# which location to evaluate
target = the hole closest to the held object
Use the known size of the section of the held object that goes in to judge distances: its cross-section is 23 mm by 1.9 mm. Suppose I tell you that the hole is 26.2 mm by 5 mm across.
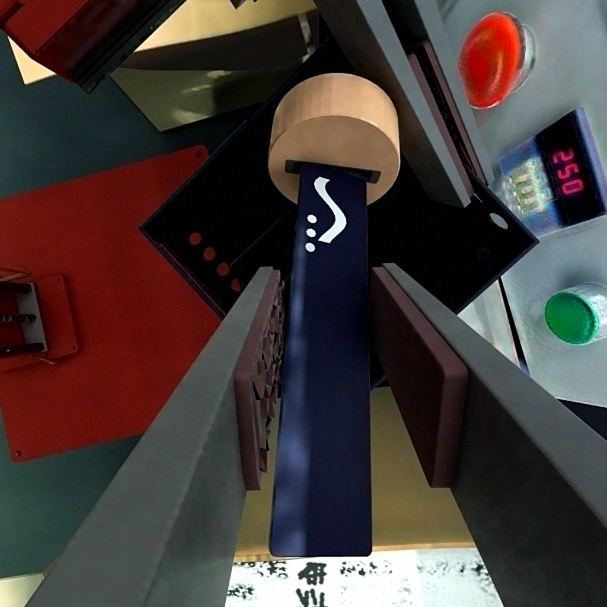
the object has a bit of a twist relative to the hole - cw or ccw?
cw
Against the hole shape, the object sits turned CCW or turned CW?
CW
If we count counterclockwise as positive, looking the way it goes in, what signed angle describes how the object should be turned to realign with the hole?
13°
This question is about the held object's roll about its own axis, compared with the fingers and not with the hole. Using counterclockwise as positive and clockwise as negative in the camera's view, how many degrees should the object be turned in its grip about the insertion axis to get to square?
+20°
